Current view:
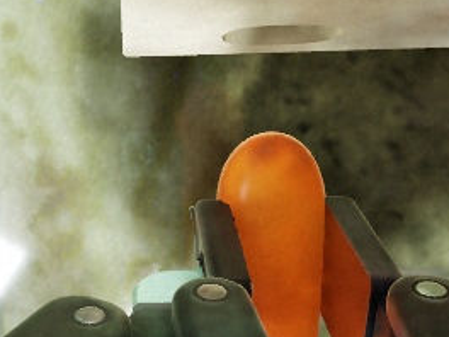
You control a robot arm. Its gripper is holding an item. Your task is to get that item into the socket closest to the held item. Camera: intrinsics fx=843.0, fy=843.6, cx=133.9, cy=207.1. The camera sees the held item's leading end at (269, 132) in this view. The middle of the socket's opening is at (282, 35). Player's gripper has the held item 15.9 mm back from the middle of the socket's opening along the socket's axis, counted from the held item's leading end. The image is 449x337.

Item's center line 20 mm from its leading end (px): (273, 232)
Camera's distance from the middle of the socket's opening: 16.2 cm
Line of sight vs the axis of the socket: 75°
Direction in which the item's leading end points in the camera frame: [-0.04, -1.00, -0.01]
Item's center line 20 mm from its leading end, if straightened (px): (274, 232)
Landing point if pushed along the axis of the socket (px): (266, 53)
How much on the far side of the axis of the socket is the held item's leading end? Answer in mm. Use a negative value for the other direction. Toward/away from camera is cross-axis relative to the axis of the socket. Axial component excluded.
12
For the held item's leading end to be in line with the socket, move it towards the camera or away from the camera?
Towards
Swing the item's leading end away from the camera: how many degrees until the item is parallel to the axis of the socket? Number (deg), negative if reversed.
5
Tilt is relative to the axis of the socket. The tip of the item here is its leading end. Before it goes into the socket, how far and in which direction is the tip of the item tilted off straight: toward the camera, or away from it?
5° toward the camera
